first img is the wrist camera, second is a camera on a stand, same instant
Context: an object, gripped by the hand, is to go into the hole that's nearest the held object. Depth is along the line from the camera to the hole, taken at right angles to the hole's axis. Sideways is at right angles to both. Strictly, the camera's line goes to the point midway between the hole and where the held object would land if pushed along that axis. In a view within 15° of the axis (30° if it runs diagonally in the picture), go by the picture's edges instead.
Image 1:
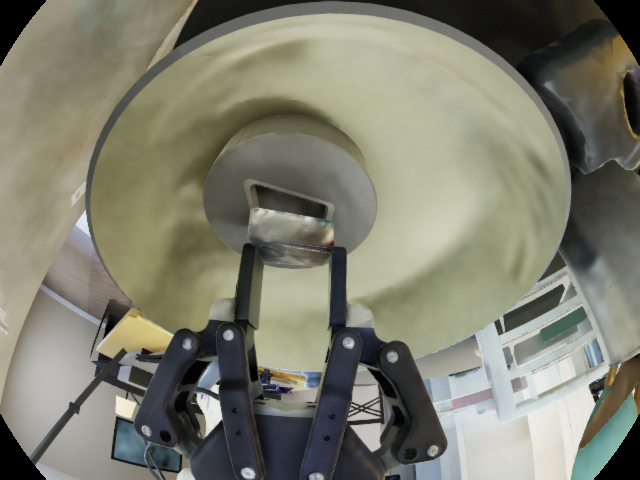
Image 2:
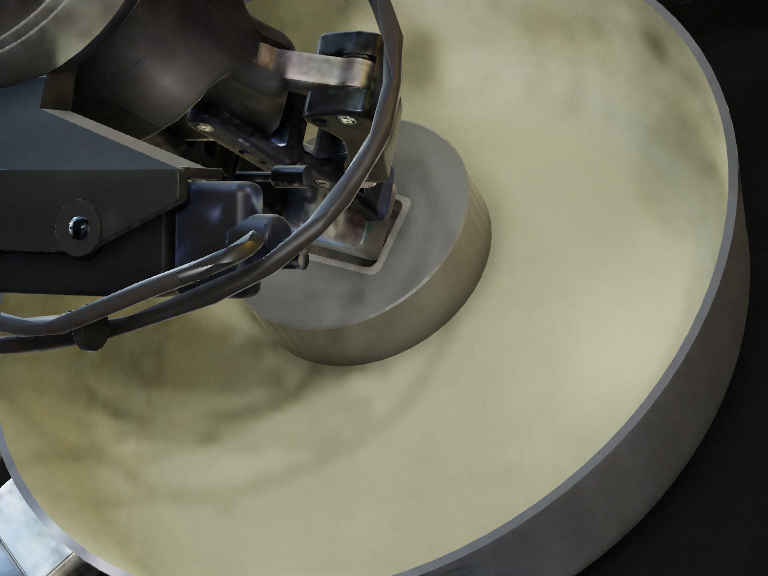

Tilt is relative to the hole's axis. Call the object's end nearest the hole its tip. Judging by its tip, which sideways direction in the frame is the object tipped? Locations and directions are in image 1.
Left
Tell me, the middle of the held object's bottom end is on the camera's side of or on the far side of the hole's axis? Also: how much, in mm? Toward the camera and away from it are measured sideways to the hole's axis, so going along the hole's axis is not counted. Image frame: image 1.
1 mm to the camera's side
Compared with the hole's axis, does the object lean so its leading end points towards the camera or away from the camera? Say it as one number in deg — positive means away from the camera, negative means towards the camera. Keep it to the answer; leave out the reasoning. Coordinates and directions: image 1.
-19.0
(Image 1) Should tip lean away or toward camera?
away
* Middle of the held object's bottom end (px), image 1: (292,226)
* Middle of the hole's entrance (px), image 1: (287,216)
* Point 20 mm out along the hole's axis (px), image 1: (284,243)
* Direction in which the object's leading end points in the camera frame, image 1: [-0.01, -0.92, 0.40]
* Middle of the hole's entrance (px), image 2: (346,219)
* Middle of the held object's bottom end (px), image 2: (344,206)
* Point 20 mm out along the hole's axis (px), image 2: (325,187)
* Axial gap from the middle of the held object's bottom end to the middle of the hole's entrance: 8 mm
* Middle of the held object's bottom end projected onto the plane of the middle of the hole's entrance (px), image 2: (353,219)
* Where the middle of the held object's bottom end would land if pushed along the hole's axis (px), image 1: (293,216)
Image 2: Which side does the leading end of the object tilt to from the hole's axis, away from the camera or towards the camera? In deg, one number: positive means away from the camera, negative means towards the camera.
15.1
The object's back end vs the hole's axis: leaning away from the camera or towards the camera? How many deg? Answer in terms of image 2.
15.1 degrees towards
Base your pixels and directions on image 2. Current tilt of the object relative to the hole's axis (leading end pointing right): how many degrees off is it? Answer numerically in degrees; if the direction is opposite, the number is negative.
12.1
